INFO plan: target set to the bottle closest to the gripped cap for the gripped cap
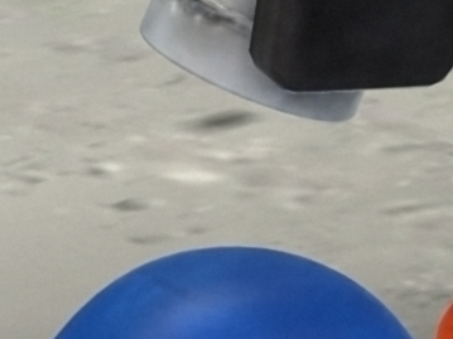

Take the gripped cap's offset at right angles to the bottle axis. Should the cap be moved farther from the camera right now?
Yes

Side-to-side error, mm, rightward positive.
2 mm

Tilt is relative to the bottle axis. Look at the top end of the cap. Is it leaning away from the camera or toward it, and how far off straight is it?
Away from the camera, 6 degrees

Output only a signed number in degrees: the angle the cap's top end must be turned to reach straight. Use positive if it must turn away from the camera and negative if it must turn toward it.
-6

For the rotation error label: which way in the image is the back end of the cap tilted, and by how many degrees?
Right, 19°

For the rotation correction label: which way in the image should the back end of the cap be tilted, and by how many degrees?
Left, 19°
